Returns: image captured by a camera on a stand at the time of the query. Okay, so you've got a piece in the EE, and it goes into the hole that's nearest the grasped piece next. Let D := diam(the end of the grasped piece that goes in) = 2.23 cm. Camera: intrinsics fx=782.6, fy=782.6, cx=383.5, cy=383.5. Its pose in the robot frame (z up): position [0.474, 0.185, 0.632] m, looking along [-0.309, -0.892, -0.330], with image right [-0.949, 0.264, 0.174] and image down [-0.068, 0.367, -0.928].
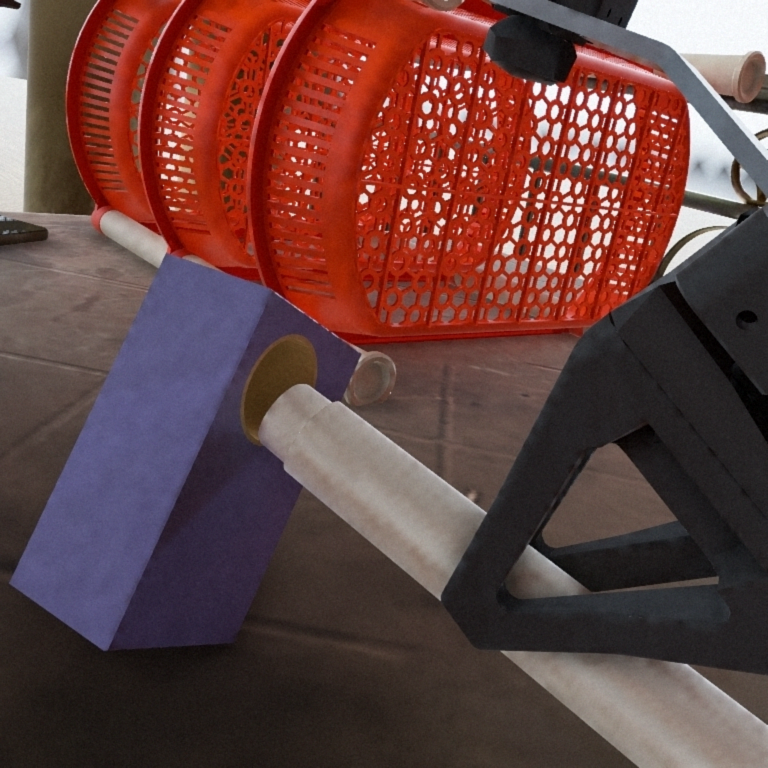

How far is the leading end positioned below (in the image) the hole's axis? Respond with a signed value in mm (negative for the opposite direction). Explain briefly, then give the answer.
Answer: Leading end at [282, 412], hole at [280, 390]
Gap along the axis ≈ 4.3 mm
Pushed straight in, it lands at [270, 406]
Its miss has a component of 19.0 px toward the bottom of the picture
Scale that way ≈ 3.87 px/mm
Offset = 19.0 / 3.87 = 4.9 mm
=> +4.9
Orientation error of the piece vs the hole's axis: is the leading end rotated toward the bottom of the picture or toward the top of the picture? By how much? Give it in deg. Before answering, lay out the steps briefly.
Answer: Leading end at [282, 412]
50 mm back along its center line: [437, 535]
If it were straight, that would be at [453, 486]
The difference has a component of 53.3 px toward the bottom of the picture
At about 4.33 px/mm, that's 53.3 / 4.33 = 12.3 mm
Its rear end leans asin(12.3 / 50) = 14° that way, so its leading end points toward the top of the picture
=> up, 14 degrees
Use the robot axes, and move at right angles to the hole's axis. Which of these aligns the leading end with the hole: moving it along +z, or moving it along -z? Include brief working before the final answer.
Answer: Move toward the bottom of the picture ≈ -4.9 mm, along [0.33, 0.30, -0.90]
Move to the far side ≈ 1.7 mm, along [-0.67, -0.60, -0.44]
z: -4.9 × -0.9 + 1.7 × -0.44 = 3.7 mm
=> +z
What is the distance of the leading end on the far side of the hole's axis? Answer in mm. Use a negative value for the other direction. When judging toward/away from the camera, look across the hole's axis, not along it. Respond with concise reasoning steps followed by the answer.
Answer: Leading end at [282, 412], hole at [280, 390]
Gap along the axis ≈ 4.3 mm
Pushed straight in, it lands at [270, 406]
Its miss has a component of 3.7 px to the near side
Scale that way ≈ 2.18 px/mm
Offset = 3.7 / 2.18 = 1.7 mm
=> -1.7
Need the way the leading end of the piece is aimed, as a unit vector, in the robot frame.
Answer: [0.68, -0.66, 0.31]
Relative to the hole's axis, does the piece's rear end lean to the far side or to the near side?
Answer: far side
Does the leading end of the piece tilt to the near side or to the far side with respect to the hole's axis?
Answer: near side
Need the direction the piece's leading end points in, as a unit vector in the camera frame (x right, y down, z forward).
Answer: [-0.77, -0.58, 0.28]
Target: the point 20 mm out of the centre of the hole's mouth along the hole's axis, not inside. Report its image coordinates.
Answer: [342, 416]
